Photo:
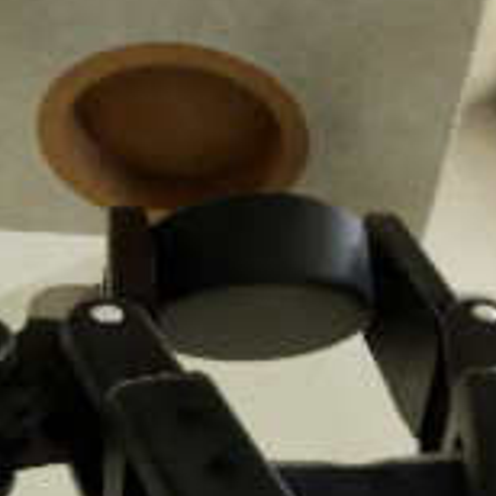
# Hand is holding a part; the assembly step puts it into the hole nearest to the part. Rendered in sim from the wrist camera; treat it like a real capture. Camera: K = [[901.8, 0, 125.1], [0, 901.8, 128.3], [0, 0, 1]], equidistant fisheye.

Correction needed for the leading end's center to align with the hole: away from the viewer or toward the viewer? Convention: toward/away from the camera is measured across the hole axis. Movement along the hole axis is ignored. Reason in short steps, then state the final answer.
Leading end at (252, 243), hole at (172, 144)
Gap along the axis ≈ 17.7 mm
Pushed straight in, it lands at (255, 171)
Its miss has a component of 21.0 px away from the viewer
Scale that way ≈ 3.29 px/mm
Offset = 21.0 / 3.29 = 6.4 mm
Answer: Toward
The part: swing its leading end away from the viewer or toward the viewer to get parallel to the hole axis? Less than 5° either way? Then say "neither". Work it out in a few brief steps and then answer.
If it were straight, the part would be seen about 54° from end-on
It's seen about 64° from end-on
Its rear end leans 64 - 54 = 10° away from the viewer, so its leading end points toward the viewer
Answer: Away
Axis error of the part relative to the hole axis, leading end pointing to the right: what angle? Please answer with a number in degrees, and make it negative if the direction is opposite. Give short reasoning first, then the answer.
Leading end at (252, 243)
10 mm back along its center line: (255, 291)
If it were straight, that would be at (250, 287)
The difference has a component of 5.2 px to the right
At about 5.43 px/mm, that's 5.2 / 5.43 = 1.0 mm
Its rear end leans asin(1.0 / 10) = 6° that way, so its leading end points to the left
Answer: -6
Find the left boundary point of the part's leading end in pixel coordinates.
(139, 244)
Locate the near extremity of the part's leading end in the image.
(264, 187)
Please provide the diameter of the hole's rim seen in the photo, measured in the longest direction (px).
221 px
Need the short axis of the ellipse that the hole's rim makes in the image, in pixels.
147 px
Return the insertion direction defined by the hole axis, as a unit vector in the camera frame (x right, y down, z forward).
[0.12, -0.73, 0.67]
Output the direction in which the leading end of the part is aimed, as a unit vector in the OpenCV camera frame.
[0.02, -0.84, 0.55]
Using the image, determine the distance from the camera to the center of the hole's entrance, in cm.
17.7 cm
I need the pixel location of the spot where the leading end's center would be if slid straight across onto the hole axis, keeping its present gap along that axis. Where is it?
(163, 216)
